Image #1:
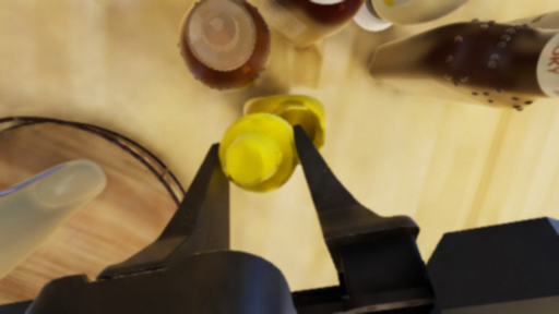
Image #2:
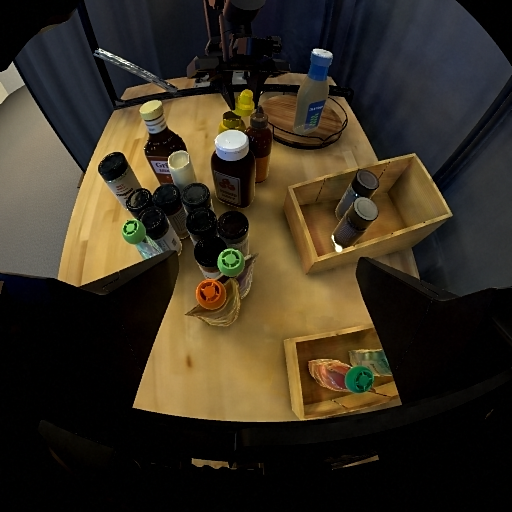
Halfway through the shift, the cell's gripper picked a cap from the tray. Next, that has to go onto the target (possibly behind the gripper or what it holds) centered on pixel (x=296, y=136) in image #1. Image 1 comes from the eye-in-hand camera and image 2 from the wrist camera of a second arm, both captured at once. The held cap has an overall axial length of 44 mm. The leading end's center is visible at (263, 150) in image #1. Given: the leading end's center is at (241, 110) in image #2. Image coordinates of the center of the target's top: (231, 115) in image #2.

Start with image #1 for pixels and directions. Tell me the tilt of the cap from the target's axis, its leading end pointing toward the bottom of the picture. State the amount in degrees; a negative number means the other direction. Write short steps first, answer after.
Leading end at (263, 150)
30 mm back along its center line: (252, 158)
If it were straight, that would be at (268, 165)
The difference has a component of 6.2 px toward the top of the picture
At about 2.09 px/mm, that's 6.2 / 2.09 = 3.0 mm
Its tail end leans asin(3.0 / 30) = 6° that way, so its leading end points toward the bottom of the picture
Answer: 6
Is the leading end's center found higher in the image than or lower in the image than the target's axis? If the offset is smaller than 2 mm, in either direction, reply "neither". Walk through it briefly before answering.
Leading end at (263, 150), target at (296, 136)
Gap along the axis ≈ 6.7 mm
Pushed straight on, it lands at (262, 147)
Its miss has a component of 10.1 px toward the bottom of the picture
Scale that way ≈ 1.68 px/mm
Offset = 10.1 / 1.68 = 6.0 mm
Answer: lower
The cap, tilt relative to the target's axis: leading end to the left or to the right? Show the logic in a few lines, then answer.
Leading end at (263, 150)
30 mm back along its center line: (252, 158)
If it were straight, that would be at (268, 165)
The difference has a component of 16.1 px to the left
At about 2.18 px/mm, that's 16.1 / 2.18 = 7.4 mm
Its tail end leans asin(7.4 / 30) = 14° that way, so its leading end points to the right
Answer: right
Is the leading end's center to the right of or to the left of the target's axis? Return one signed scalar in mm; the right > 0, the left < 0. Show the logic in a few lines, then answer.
Leading end at (263, 150), target at (296, 136)
Gap along the axis ≈ 6.7 mm
Pushed straight on, it lands at (262, 147)
Its miss has a component of 33.7 px to the left
Scale that way ≈ 1.71 px/mm
Offset = 33.7 / 1.71 = 19.7 mm
Answer: -19.7
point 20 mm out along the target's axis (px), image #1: (303, 143)
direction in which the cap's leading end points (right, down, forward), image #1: [0.12, -0.16, 0.98]
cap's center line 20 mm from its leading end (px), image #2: (244, 101)
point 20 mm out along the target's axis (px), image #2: (231, 107)
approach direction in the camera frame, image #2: [-0.03, 0.37, 0.93]
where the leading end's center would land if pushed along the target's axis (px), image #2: (241, 112)
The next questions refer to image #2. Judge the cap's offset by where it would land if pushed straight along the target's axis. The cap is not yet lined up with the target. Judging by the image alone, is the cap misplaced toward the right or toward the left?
Toward the right
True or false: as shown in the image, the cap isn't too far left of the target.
True
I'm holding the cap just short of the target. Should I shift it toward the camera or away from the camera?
I should shift it toward the camera.
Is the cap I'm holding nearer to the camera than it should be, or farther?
It's farther than it should be.
